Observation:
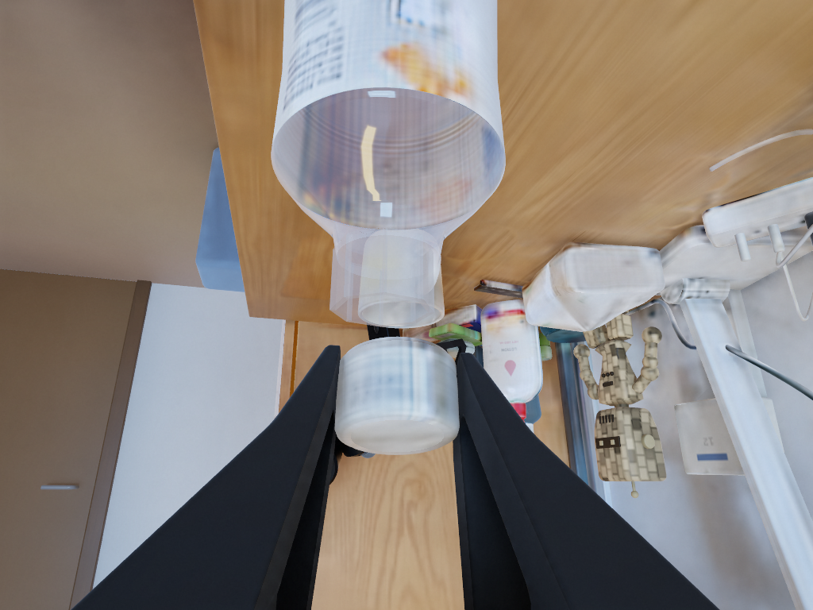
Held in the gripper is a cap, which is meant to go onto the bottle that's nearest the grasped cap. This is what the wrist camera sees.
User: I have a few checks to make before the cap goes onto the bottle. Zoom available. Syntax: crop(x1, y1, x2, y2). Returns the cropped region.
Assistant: crop(240, 220, 480, 460)
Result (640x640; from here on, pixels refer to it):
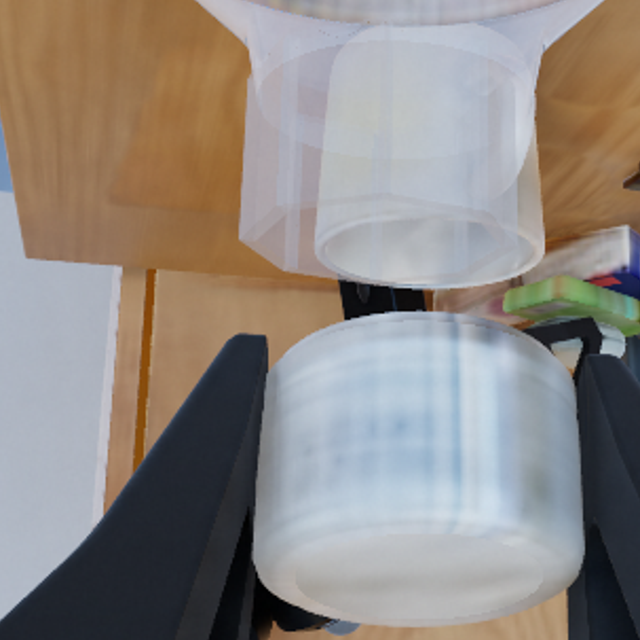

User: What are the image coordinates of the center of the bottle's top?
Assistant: (379, 243)

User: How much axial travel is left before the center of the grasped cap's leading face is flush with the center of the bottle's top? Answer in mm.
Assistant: 9 mm

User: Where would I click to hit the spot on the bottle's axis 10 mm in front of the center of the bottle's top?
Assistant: (377, 356)

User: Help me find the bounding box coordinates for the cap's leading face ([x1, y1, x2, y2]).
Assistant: [274, 305, 561, 442]

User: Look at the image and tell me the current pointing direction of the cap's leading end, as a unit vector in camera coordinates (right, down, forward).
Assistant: [-0.02, -0.82, 0.57]

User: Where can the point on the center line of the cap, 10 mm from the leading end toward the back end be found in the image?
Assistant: (418, 478)

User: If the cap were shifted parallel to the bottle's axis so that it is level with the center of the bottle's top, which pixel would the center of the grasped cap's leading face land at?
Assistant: (418, 290)

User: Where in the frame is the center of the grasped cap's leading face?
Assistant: (418, 380)

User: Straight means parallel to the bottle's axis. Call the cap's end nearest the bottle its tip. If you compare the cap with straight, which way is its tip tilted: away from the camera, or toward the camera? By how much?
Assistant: Away from the camera, 15 degrees

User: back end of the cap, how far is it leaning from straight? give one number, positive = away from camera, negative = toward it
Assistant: -15°

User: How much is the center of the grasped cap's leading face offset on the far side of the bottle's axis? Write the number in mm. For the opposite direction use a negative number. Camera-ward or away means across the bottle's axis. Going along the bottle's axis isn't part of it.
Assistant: 14

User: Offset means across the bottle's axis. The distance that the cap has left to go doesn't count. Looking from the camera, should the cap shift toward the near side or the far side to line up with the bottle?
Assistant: Near side

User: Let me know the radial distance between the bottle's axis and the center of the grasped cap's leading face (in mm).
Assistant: 14
